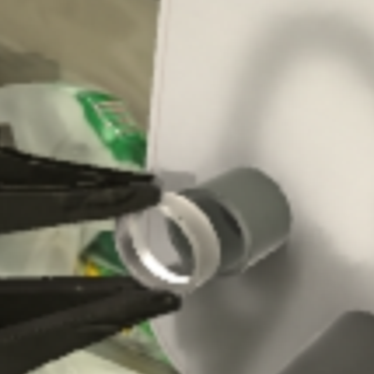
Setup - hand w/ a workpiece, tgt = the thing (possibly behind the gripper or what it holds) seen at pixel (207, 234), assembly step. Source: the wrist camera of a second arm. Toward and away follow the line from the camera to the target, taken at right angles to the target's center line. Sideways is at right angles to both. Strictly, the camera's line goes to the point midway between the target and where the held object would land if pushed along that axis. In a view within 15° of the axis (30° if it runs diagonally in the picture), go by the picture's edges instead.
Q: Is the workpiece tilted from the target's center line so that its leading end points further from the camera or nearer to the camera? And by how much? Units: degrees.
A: Nearer, 1°

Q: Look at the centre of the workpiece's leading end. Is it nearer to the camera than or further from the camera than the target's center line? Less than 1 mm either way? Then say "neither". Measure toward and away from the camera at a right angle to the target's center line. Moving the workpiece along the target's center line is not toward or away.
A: Further

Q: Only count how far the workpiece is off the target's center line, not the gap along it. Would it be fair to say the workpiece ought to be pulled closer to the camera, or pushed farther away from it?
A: pulled

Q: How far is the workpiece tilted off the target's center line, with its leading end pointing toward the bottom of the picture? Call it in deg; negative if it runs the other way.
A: 1

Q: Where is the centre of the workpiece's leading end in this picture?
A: (177, 239)

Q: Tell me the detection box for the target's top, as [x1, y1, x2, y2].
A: [164, 187, 250, 278]

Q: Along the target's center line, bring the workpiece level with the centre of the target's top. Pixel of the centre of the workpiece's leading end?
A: (191, 231)

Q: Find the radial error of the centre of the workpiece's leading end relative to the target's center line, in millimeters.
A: 5 mm
